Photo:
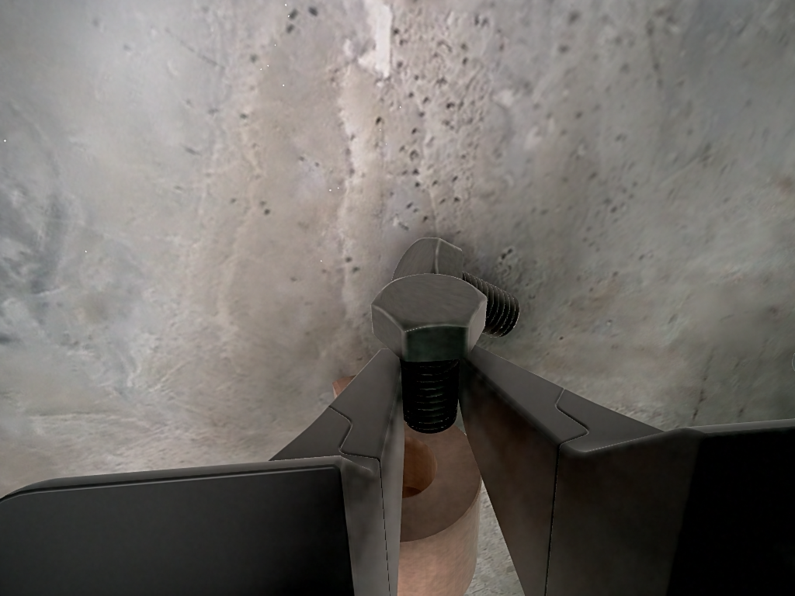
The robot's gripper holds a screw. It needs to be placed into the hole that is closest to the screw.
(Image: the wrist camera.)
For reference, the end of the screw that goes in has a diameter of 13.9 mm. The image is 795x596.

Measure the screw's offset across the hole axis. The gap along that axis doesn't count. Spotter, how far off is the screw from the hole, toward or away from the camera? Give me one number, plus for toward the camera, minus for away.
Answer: -3.0 mm
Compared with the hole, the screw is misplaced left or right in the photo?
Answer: Right
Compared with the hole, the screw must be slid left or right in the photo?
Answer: Left
